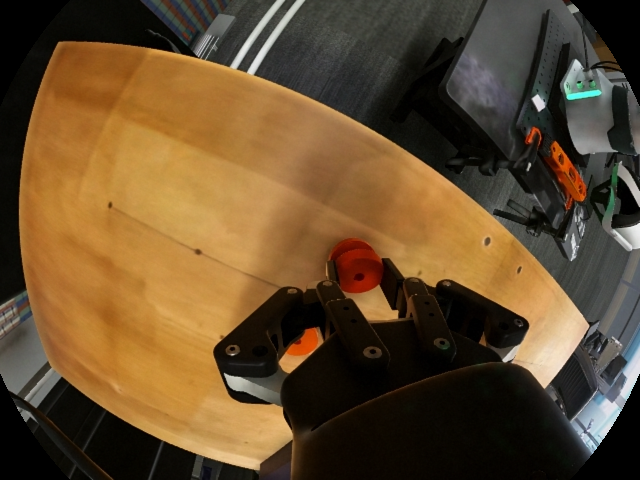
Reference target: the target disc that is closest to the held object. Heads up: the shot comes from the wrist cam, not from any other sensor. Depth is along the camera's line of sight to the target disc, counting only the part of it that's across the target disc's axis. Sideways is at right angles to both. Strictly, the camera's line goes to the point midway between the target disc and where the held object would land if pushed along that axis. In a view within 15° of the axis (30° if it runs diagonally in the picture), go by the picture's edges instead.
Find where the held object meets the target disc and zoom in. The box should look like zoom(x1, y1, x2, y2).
zoom(300, 210, 400, 310)
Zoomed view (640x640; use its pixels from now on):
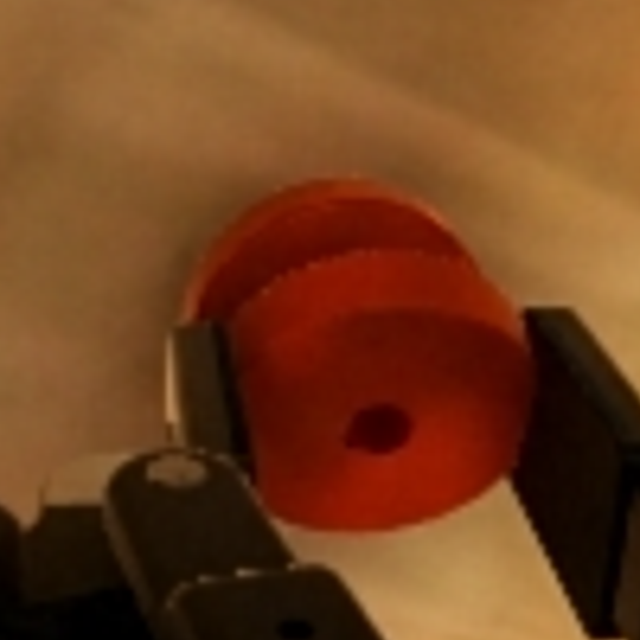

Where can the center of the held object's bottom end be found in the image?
(368, 371)

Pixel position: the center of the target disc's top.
(345, 347)

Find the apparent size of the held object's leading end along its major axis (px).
325 px

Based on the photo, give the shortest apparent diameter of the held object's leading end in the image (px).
227 px

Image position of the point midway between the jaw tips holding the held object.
(368, 389)

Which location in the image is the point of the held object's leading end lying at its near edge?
(297, 266)

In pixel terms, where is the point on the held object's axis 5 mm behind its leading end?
(374, 403)

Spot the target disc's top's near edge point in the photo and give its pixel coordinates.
(273, 218)

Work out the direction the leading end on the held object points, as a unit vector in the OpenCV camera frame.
[-0.02, -0.62, 0.79]

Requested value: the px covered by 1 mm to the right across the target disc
8.4

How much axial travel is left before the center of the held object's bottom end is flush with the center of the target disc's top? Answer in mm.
8.7 mm

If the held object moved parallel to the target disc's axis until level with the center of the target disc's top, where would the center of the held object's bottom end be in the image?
(351, 341)

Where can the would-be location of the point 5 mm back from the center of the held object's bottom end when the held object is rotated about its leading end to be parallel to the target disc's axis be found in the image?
(378, 389)

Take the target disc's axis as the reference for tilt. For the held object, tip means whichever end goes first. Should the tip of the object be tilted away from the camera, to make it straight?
Yes

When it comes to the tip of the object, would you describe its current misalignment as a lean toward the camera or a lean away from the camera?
Toward

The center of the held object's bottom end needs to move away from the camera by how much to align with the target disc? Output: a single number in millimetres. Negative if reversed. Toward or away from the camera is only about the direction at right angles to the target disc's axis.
0.2

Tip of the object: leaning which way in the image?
Right

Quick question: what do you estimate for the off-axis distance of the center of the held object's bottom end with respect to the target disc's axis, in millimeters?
1.1 mm
